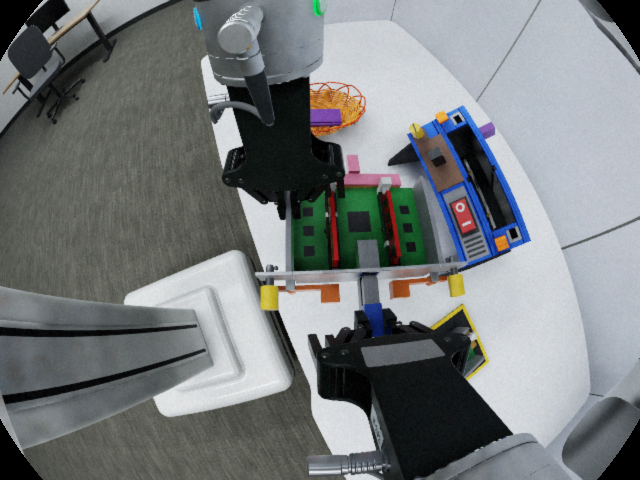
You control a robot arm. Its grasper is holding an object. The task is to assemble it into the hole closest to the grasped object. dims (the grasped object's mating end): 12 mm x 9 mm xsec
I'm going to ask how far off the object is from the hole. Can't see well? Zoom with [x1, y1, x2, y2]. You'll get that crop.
[300, 250, 400, 350]
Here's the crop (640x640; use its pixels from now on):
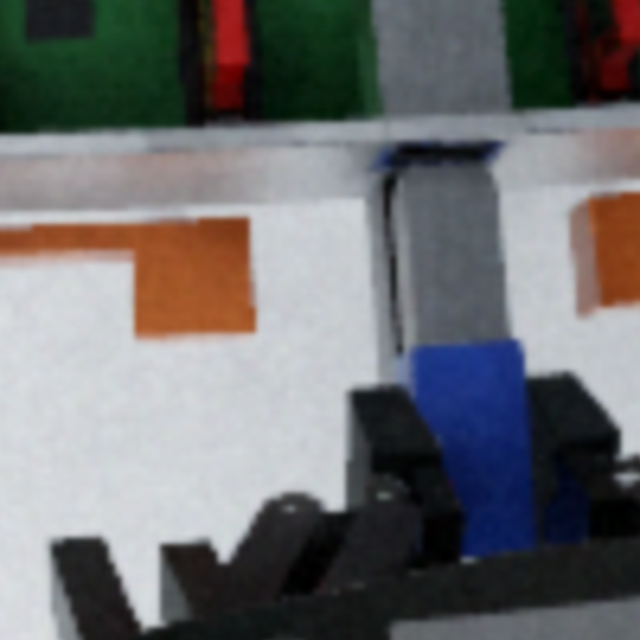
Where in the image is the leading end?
[441, 169]
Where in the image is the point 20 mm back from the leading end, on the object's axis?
[454, 325]
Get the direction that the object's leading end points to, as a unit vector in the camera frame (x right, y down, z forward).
[-0.04, -0.93, 0.37]
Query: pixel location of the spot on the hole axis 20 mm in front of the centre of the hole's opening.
[453, 307]
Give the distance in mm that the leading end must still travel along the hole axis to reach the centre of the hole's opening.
2.7 mm
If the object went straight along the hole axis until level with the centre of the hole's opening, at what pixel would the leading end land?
[439, 148]
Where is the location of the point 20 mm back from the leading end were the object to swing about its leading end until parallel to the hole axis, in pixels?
[454, 325]
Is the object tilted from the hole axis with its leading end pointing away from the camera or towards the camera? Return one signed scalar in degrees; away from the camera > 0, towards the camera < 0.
1
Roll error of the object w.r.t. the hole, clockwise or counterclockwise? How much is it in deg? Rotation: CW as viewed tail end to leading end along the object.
Unclear from this view: probably between 6 degrees clockwise and 26 degrees counterclockwise. I'd look again from closer, or from another side.
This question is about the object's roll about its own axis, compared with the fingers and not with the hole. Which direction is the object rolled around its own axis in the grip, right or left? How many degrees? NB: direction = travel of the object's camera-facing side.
Unclear from this view: probably between 24 degrees left and 8 degrees right. A closer look or another angle would help.
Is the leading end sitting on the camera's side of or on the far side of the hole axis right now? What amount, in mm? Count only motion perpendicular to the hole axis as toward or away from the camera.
Unclear from this view: somewhere between 17.0 mm to the camera's side and 0.0 mm. I'd look again from closer, or from another side.
